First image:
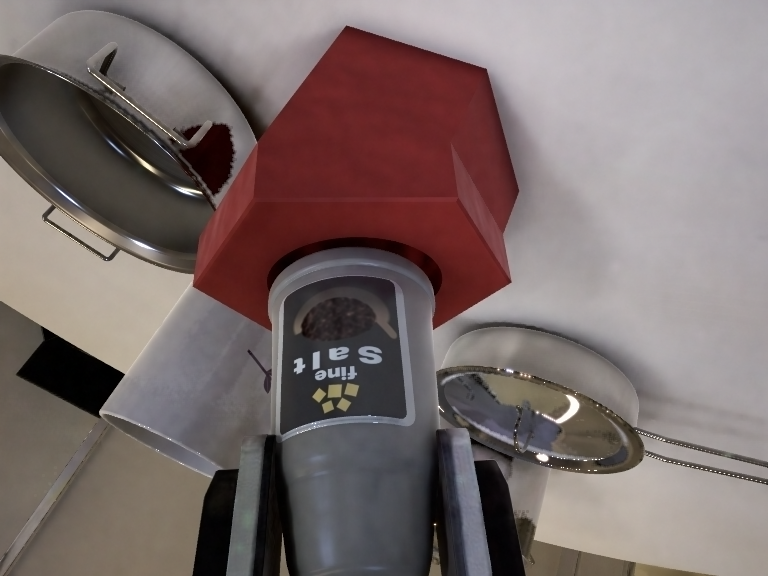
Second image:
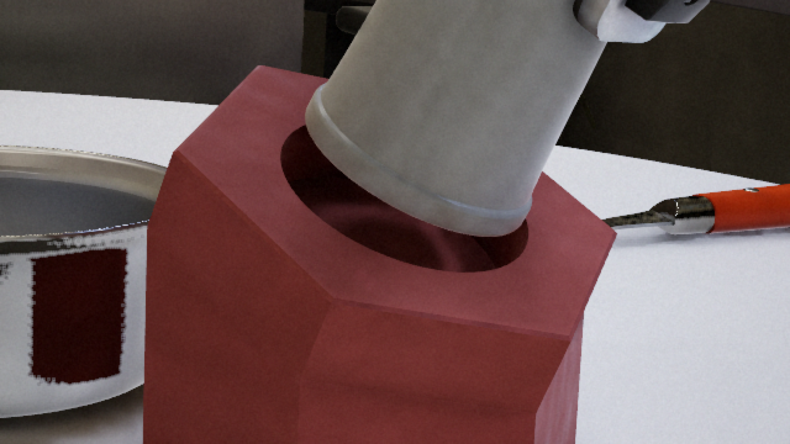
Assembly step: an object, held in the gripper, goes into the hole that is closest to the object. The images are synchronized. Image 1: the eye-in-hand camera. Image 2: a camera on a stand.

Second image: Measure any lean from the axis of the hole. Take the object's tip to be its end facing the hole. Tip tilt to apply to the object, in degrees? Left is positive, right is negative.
-6°
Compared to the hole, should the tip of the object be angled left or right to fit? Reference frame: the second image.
Right.
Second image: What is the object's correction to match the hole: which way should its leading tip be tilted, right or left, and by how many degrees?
Right, 6 degrees
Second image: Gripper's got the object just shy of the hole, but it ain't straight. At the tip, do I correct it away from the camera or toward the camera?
Away
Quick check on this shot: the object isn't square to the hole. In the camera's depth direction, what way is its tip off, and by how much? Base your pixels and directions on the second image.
Toward the camera, 7°
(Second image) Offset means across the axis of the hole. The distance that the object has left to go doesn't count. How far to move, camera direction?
1.0 mm toward the camera.
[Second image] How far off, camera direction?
1.0 mm too far from the camera.
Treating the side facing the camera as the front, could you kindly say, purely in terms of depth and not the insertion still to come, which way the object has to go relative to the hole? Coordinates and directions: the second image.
Toward the front
